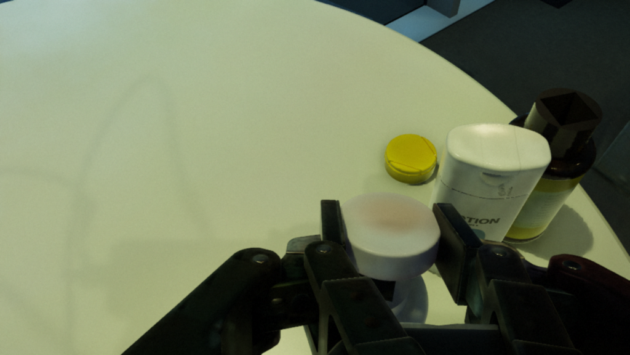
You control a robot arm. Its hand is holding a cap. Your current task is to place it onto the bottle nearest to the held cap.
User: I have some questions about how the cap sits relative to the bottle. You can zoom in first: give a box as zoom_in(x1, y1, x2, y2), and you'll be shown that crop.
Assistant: zoom_in(300, 130, 510, 340)
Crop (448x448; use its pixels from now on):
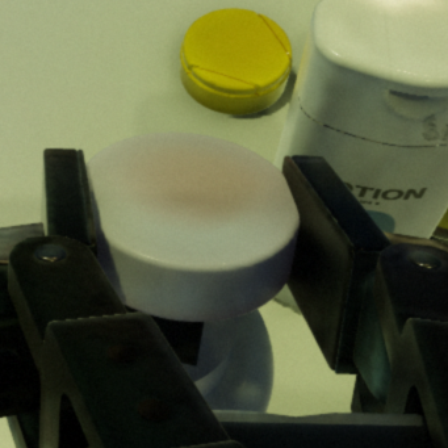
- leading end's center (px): (180, 244)
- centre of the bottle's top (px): (154, 307)
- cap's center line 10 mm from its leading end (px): (185, 201)
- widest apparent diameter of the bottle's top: 169 px
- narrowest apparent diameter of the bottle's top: 153 px
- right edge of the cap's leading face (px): (291, 260)
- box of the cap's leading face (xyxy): [72, 179, 291, 324]
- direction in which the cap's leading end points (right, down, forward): [-0.01, 0.85, 0.53]
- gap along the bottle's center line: 27.7 mm
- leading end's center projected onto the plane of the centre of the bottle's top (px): (171, 308)
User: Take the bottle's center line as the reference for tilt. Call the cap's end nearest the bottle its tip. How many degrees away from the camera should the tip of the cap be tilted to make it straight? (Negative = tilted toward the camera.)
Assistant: 21°
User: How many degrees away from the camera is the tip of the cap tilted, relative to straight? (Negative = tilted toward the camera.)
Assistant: -21°
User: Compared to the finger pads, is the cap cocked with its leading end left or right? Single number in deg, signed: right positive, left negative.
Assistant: 1
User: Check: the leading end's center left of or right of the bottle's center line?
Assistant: right
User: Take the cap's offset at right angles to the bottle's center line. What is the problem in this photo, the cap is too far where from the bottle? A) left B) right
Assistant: B
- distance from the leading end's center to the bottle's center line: 3.5 mm
